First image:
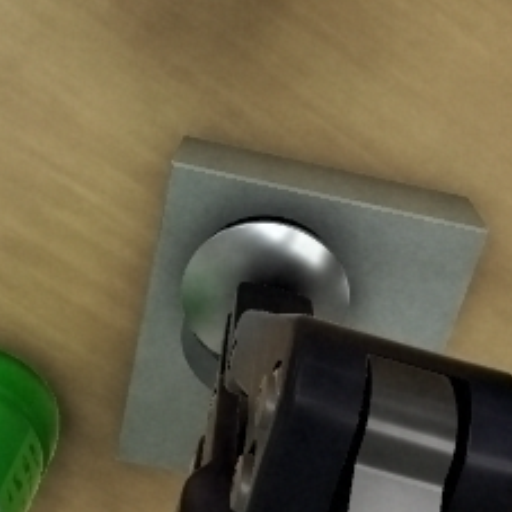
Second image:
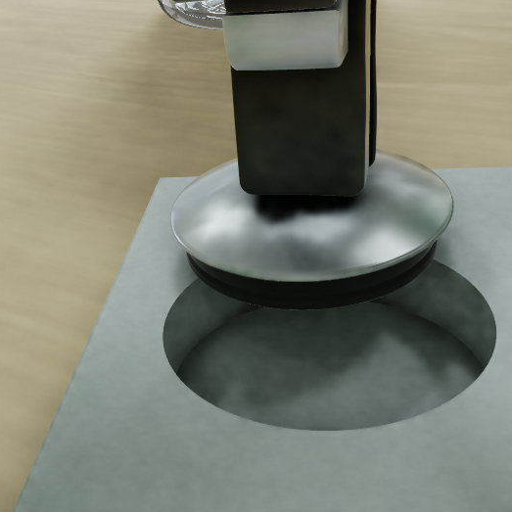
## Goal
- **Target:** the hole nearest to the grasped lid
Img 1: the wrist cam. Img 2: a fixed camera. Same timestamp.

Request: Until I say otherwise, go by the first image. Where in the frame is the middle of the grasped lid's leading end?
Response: (265, 280)
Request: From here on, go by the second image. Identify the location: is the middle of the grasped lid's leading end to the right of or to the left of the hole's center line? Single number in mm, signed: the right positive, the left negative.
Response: -2
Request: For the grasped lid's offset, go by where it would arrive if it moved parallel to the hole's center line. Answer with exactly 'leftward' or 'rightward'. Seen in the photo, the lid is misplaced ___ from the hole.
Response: leftward
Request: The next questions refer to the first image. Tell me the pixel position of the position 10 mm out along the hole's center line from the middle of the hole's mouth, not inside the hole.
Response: (261, 363)
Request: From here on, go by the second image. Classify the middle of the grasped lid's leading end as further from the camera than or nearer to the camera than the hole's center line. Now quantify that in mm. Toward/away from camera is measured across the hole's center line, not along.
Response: 24 mm further
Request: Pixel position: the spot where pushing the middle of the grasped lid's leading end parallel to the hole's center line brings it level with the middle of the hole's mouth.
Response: (307, 248)
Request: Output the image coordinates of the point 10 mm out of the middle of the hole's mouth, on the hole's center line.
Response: (317, 274)
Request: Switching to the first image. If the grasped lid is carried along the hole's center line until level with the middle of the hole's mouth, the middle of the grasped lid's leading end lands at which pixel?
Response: (266, 277)
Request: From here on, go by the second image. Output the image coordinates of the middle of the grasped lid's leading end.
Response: (306, 242)
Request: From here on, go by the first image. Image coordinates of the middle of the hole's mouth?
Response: (263, 341)
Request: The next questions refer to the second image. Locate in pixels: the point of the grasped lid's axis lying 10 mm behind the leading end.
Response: (304, 197)
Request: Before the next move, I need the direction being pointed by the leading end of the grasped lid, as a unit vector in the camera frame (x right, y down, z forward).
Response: [0.20, 0.83, 0.52]
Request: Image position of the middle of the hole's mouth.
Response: (320, 322)
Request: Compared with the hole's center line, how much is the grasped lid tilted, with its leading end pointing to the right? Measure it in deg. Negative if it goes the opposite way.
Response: -1
